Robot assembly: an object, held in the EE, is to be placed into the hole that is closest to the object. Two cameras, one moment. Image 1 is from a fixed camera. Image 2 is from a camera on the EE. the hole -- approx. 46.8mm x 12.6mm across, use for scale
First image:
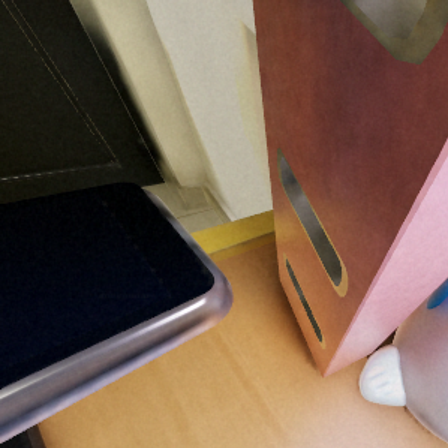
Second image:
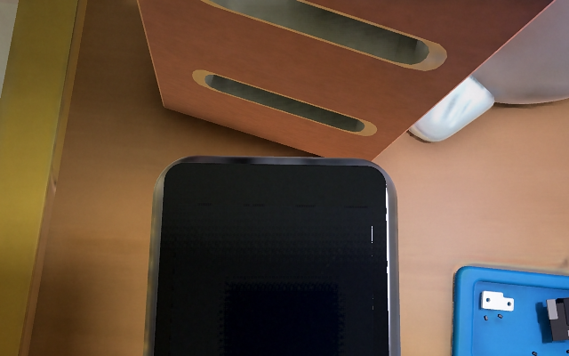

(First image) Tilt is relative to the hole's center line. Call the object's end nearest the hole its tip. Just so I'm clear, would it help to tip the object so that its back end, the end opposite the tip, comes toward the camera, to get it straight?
No
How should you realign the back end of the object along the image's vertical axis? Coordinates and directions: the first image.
Tilt it up
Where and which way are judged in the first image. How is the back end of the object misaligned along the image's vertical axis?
Tilted down
